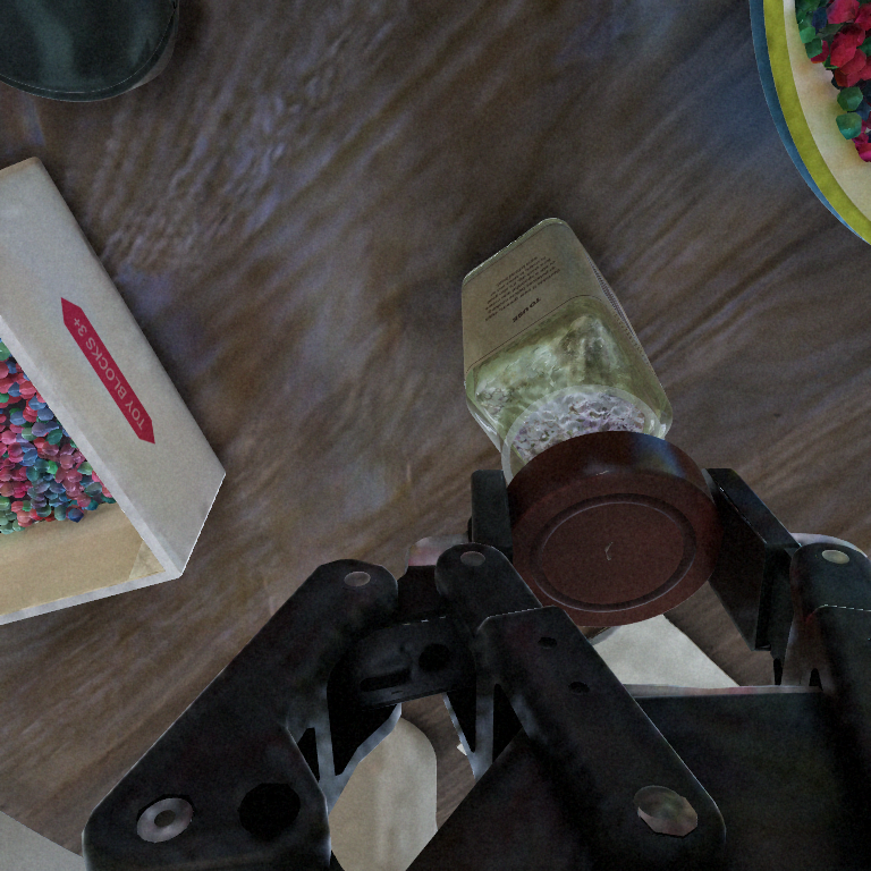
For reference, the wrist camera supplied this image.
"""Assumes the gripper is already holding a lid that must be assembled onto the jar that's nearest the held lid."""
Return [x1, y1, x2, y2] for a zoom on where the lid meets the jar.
[390, 360, 720, 690]
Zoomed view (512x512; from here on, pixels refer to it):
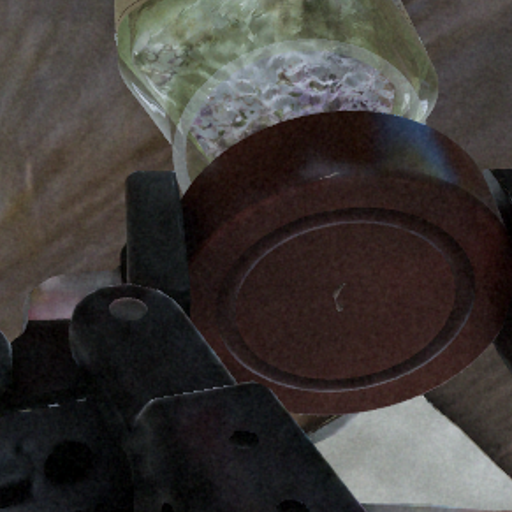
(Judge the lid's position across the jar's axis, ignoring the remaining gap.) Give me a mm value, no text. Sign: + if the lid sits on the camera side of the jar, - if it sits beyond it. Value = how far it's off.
-1.9
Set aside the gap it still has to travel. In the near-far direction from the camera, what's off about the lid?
It's too far from the camera.
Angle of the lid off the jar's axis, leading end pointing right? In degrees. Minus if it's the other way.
+1
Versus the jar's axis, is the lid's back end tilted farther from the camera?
yes
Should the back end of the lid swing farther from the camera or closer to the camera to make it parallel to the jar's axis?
closer
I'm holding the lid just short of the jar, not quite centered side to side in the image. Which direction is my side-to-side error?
Rightward.
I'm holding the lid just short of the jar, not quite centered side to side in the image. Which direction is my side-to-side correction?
Leftward.
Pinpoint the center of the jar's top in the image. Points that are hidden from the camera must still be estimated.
(299, 149)
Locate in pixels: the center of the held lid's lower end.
(328, 240)
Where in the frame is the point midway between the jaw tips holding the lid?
(317, 232)
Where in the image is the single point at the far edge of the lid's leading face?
(357, 346)
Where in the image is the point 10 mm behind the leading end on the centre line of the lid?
(340, 292)
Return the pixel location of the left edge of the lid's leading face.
(170, 276)
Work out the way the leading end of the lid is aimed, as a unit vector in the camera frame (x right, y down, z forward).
[0.01, -0.60, 0.80]
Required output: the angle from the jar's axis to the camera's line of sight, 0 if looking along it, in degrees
35
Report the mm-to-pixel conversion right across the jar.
6.7
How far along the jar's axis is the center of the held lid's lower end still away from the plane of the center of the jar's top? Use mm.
20.2 mm
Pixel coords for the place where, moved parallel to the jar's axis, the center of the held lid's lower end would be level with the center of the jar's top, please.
(305, 158)
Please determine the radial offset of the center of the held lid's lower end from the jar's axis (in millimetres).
2.0
